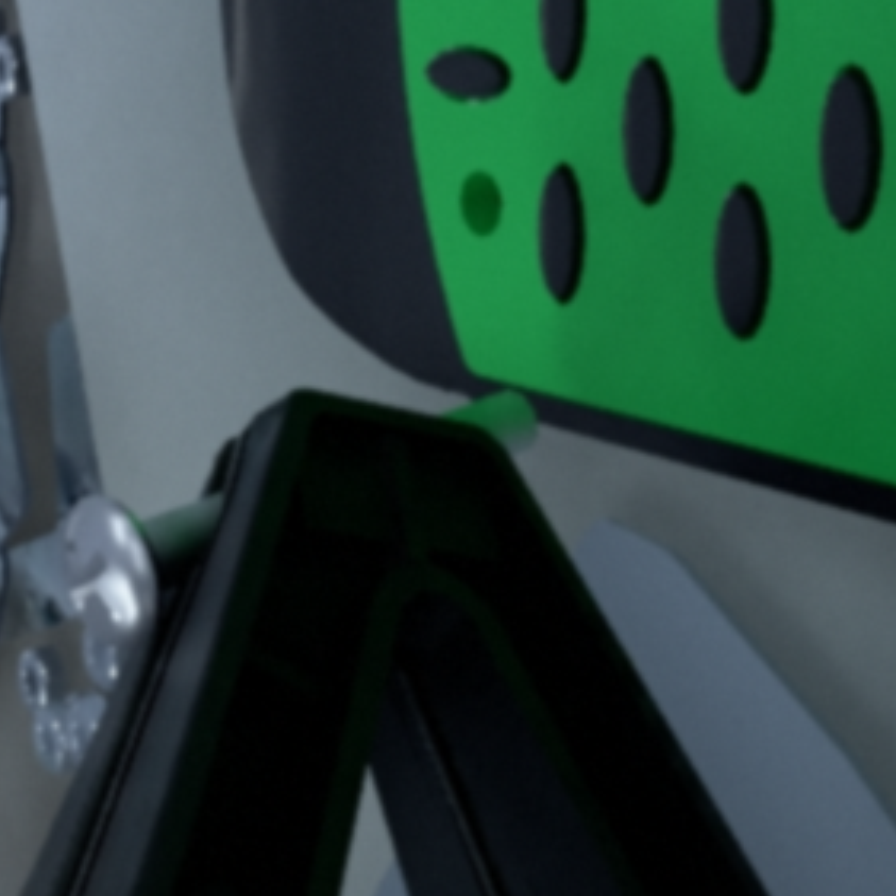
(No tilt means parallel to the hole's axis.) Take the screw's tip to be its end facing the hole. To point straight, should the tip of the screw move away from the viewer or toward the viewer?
toward
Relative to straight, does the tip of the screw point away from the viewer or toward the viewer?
away
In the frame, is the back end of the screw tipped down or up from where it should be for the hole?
down
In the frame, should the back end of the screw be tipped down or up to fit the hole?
up
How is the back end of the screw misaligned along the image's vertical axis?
Tilted down
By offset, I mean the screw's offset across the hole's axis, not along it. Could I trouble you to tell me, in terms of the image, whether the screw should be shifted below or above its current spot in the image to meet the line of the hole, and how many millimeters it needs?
Above, 13.6 mm
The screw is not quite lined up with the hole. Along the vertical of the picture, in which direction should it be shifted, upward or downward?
Upward
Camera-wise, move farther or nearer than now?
Farther
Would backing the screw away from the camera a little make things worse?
No
